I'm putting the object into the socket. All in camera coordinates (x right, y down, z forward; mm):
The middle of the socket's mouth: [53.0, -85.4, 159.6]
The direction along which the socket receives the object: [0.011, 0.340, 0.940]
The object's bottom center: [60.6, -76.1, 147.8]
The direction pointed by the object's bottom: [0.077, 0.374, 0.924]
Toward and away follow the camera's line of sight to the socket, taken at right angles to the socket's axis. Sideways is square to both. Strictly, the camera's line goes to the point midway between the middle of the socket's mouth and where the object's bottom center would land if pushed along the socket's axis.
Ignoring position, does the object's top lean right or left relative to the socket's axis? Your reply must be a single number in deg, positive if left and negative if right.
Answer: 4
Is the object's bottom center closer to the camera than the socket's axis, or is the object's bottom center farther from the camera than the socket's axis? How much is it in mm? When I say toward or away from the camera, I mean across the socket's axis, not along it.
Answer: 8.7 mm closer
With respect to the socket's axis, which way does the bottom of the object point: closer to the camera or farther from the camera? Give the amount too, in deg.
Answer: 0°
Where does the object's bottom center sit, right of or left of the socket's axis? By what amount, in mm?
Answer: 12.1 mm right
